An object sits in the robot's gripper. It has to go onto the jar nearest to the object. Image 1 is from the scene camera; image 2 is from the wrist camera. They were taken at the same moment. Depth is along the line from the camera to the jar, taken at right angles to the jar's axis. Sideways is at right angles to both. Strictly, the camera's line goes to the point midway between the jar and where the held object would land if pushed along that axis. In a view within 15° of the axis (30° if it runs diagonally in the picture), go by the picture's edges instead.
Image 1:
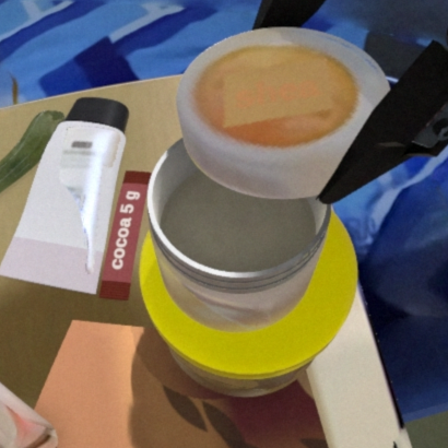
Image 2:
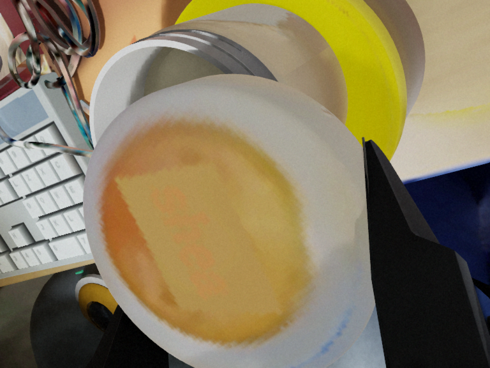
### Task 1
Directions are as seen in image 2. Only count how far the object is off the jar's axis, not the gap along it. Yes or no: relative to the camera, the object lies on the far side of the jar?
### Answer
No
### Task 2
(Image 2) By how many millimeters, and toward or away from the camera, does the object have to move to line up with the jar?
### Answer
12.8 mm away from the camera.
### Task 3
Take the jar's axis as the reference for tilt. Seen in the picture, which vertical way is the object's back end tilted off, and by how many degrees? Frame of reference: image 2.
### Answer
Up, 2°
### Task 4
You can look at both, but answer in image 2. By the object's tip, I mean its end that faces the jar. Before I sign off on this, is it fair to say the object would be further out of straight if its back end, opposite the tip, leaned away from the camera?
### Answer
No
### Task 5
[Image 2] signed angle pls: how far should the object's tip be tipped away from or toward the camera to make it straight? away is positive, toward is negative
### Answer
-8°
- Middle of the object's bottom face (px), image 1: (283,119)
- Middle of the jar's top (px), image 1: (240,191)
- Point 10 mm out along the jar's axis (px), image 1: (241,174)
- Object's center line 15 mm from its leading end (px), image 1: (283,86)
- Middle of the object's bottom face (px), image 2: (241,220)
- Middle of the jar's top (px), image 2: (177,155)
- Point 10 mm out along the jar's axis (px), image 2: (154,171)
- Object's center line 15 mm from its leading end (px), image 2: (212,248)
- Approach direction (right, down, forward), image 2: [0.46, -0.44, 0.78]
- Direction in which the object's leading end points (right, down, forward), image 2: [0.39, -0.33, 0.86]
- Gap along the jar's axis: 11.4 mm
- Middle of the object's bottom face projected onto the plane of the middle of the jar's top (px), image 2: (261,198)
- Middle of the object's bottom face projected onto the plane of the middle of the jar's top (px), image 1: (280,140)
